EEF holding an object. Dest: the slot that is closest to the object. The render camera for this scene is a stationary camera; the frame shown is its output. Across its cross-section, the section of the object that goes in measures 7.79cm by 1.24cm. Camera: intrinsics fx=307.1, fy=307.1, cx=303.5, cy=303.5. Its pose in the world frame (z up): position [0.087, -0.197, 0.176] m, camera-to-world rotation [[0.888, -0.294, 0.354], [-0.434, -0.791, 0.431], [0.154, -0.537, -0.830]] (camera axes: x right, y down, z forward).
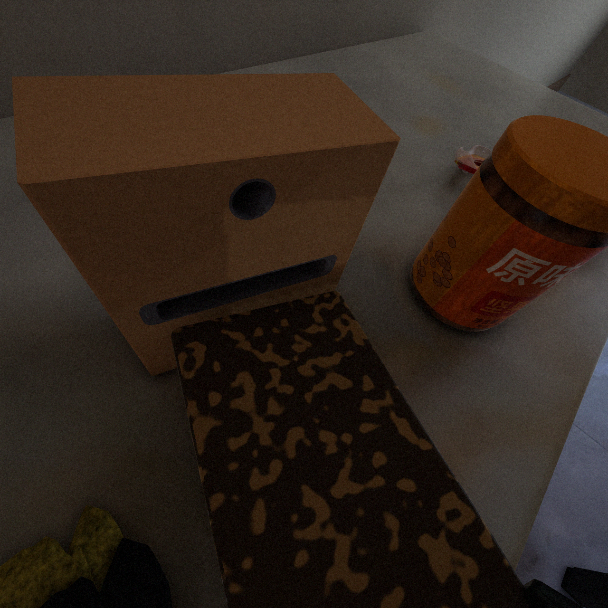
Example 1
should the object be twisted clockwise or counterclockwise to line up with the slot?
counterclockwise
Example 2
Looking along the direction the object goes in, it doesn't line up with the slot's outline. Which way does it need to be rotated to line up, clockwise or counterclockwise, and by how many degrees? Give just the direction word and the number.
counterclockwise 2.2
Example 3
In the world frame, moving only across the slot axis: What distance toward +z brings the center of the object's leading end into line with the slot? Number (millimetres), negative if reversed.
4.0
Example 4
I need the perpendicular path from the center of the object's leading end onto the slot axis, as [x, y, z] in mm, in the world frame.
[-1.4, 0.0, 4.0]
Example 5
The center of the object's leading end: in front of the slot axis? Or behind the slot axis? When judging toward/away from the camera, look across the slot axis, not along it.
behind
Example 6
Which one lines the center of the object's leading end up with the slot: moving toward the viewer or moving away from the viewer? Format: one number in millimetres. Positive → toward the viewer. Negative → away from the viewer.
4.2
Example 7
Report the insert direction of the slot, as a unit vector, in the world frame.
[0.00, 1.00, 0.00]
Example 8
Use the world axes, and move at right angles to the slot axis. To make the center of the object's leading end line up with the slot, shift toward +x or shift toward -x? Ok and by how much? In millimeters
-x, 1.4 mm
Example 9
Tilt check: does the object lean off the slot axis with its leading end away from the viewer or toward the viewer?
away
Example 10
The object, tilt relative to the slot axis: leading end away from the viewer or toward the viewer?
away
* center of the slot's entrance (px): (249, 287)
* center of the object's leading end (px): (262, 312)
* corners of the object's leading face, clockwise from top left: (170, 326), (337, 287), (332, 301), (174, 340)
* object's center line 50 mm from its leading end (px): (306, 417)
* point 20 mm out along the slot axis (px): (266, 323)
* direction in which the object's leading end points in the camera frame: [-0.40, -0.76, 0.52]
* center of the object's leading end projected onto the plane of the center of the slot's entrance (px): (252, 291)
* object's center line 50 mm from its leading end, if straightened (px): (311, 417)
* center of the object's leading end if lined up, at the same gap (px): (259, 308)
